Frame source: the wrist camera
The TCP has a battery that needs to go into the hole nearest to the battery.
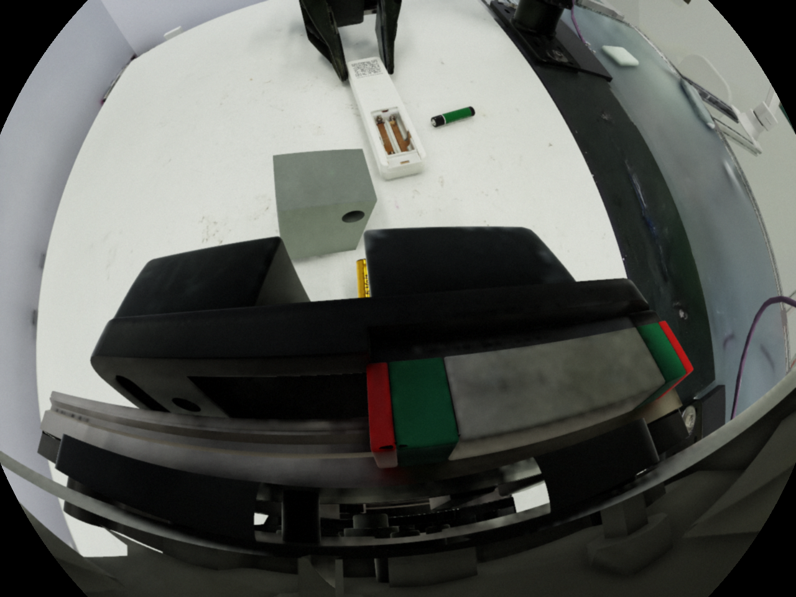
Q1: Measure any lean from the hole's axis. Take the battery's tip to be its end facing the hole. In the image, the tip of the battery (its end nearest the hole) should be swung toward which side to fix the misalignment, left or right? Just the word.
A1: left
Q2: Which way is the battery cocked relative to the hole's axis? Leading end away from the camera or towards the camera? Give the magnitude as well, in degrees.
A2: 6° towards
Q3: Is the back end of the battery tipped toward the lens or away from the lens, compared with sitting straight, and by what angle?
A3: Away from the lens, 6°
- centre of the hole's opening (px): (353, 216)
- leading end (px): (365, 260)
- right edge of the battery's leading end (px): (374, 260)
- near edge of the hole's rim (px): (351, 211)
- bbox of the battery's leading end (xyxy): [355, 258, 374, 262]
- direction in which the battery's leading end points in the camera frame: [-0.07, -0.99, 0.11]
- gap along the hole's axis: 26 mm
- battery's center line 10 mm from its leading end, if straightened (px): (369, 278)
